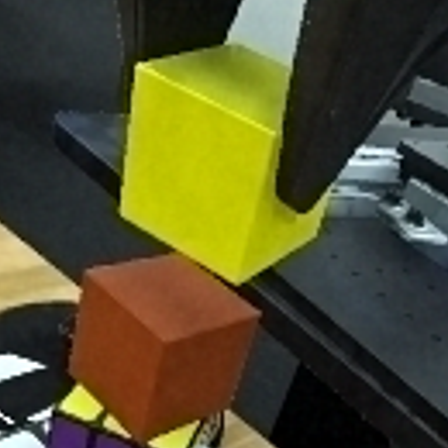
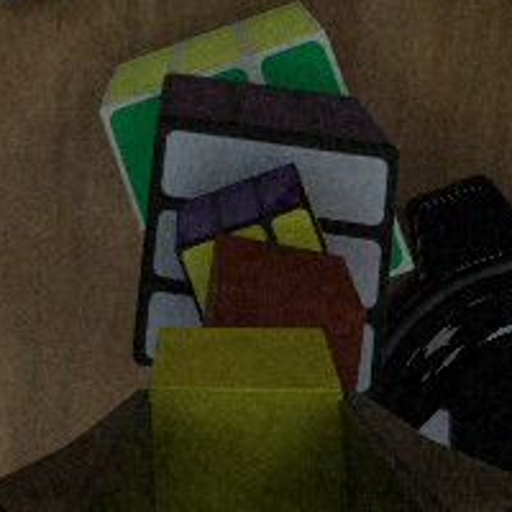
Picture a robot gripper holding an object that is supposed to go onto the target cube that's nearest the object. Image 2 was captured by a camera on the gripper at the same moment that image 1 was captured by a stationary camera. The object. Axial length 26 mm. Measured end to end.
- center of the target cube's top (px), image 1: (174, 291)
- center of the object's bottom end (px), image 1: (221, 227)
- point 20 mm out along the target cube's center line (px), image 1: (198, 196)
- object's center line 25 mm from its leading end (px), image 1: (252, 85)
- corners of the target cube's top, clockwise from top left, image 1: (82, 268), (181, 250), (263, 313), (166, 341)
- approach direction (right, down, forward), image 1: [-0.27, 0.78, 0.57]
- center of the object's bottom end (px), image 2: (244, 418)
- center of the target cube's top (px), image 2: (282, 374)
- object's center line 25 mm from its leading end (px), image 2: (250, 497)
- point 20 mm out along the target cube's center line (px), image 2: (293, 439)
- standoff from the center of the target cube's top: 17.9 mm
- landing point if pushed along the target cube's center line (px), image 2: (239, 361)
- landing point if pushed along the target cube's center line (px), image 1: (197, 311)
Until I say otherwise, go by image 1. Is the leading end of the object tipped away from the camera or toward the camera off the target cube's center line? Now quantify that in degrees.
away, 6°
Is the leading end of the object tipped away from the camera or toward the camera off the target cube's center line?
away
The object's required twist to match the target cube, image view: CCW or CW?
CW
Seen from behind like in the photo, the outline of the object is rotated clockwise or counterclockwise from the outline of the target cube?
counterclockwise
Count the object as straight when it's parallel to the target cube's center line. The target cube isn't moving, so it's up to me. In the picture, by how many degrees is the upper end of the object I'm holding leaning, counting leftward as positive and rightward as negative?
3°
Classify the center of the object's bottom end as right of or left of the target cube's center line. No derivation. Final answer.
right
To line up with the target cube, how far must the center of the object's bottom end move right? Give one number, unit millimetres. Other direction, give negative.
-5.2
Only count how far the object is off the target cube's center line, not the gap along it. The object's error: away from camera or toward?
Toward the camera.
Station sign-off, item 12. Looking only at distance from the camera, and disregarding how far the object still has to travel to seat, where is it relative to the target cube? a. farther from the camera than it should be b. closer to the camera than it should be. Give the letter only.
b
